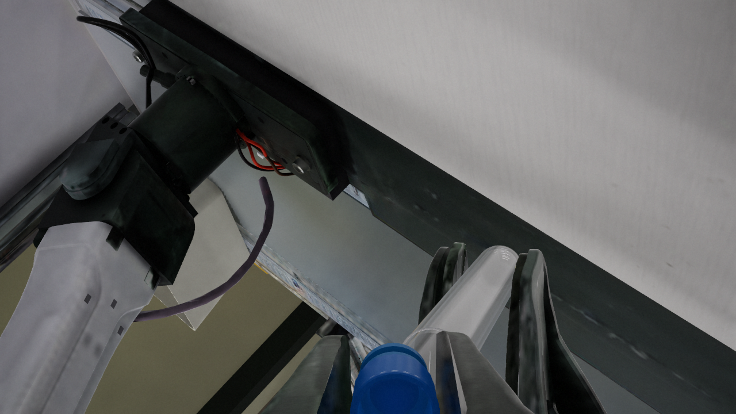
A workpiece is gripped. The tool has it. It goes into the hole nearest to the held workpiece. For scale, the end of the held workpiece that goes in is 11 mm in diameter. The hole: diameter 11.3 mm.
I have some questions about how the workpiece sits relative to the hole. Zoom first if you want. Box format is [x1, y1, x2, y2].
[320, 224, 510, 414]
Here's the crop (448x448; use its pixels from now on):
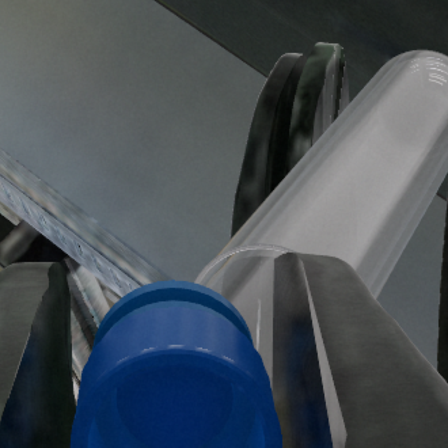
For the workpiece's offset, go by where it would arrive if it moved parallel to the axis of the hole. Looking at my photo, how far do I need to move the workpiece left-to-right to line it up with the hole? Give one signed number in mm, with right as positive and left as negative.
+4 mm
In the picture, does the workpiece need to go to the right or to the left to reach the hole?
It needs to go to the right.
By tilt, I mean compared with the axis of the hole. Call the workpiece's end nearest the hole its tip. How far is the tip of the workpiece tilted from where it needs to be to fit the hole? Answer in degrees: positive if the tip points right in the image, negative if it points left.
-16°
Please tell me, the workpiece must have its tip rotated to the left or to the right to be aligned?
To the right.
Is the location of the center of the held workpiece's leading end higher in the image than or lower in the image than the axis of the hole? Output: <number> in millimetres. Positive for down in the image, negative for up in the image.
-1
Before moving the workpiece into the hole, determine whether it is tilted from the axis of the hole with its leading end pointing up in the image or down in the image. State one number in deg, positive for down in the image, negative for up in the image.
-1
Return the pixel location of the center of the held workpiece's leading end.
[173, 349]
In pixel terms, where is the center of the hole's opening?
[266, 324]
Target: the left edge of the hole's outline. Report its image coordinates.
[190, 316]
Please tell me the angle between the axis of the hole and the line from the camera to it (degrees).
23 deg
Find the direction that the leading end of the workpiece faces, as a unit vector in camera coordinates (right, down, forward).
[0.02, -0.18, 0.98]
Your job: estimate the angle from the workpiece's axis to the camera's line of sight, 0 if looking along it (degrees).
21 deg
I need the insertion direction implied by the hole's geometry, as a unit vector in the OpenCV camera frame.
[0.30, -0.16, 0.94]
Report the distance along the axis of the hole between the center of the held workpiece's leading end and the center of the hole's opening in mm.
11 mm
